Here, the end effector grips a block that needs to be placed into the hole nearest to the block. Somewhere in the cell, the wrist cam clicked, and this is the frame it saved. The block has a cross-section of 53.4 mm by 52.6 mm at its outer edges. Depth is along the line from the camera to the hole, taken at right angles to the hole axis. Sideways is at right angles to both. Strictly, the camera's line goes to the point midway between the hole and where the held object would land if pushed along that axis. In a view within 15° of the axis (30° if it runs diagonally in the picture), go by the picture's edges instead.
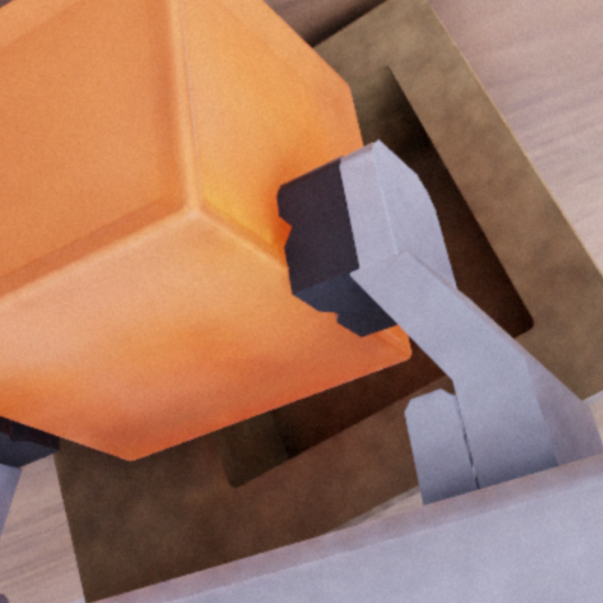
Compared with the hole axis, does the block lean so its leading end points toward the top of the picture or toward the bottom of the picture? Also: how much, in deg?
0°

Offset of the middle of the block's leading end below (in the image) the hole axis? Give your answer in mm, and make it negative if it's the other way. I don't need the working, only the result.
7

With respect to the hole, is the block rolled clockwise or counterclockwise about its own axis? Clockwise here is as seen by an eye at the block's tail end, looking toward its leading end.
Clockwise

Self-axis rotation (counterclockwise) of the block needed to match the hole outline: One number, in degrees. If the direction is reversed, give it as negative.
10

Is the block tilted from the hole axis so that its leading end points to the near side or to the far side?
Near side

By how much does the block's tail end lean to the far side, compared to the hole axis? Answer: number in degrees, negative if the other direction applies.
8

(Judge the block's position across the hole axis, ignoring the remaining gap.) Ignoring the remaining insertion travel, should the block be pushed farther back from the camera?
No.
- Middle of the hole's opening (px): (313, 264)
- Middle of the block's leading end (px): (244, 267)
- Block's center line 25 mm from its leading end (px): (154, 210)
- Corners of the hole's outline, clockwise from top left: (142, 217), (387, 62), (537, 326), (231, 490)
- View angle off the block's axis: 41°
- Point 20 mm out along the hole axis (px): (263, 229)
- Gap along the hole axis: 12 mm
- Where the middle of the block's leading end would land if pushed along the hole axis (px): (276, 287)
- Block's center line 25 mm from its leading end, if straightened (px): (167, 220)
